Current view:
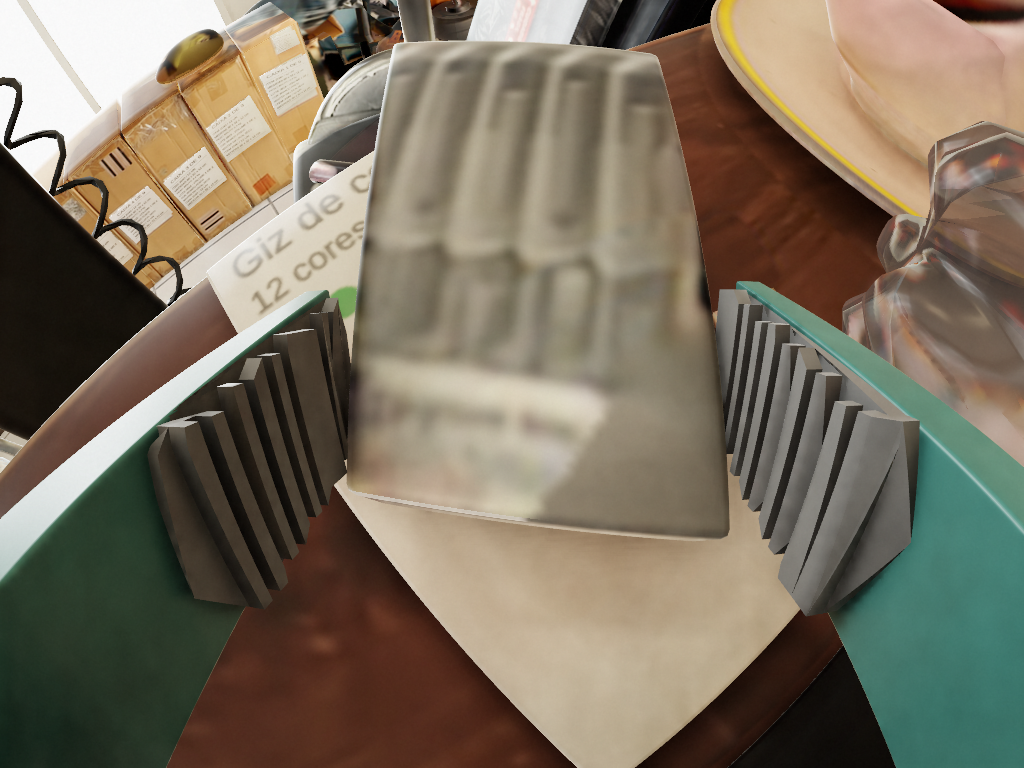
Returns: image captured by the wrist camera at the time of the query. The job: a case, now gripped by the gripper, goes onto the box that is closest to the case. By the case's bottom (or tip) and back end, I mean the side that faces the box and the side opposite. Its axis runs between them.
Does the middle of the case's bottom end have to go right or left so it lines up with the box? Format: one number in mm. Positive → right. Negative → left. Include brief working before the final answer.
Bottom at (533, 273), box at (477, 381)
Gap along the axis ≈ 23.5 mm
Pushed straight on, it lands at (536, 331)
Its miss has a component of 66.4 px right
Scale that way ≈ 4.41 px/mm
Offset = 66.4 / 4.41 = 15.1 mm
Answer: -15.1
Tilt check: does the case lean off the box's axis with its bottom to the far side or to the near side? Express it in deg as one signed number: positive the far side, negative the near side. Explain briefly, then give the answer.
If it were straight, the case would be seen about 35° from end-on
It's seen about 24° from end-on
Its back end leans 35 - 24 = 11° to the near side, so its bottom points to the far side
Answer: 11
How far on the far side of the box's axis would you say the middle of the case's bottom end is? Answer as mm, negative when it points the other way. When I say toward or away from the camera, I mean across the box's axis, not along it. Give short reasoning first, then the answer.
Bottom at (533, 273), box at (477, 381)
Gap along the axis ≈ 23.5 mm
Pushed straight on, it lands at (536, 331)
Its miss has a component of 39.5 px to the far side
Scale that way ≈ 3.97 px/mm
Offset = 39.5 / 3.97 = 9.9 mm
Answer: 9.9
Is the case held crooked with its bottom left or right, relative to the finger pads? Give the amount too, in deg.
Right, 1°
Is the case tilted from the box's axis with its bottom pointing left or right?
Right
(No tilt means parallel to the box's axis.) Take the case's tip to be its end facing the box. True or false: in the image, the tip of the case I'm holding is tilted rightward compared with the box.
True
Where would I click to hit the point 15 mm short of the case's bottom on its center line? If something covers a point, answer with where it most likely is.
(531, 236)
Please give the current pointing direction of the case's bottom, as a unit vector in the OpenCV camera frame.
[0.07, 0.20, 0.98]
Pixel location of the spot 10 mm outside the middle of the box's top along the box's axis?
(471, 363)
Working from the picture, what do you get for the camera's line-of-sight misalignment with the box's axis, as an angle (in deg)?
24°
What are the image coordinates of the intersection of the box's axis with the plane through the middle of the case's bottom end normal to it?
(461, 331)
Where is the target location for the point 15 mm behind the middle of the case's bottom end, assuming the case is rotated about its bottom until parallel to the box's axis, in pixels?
(531, 222)
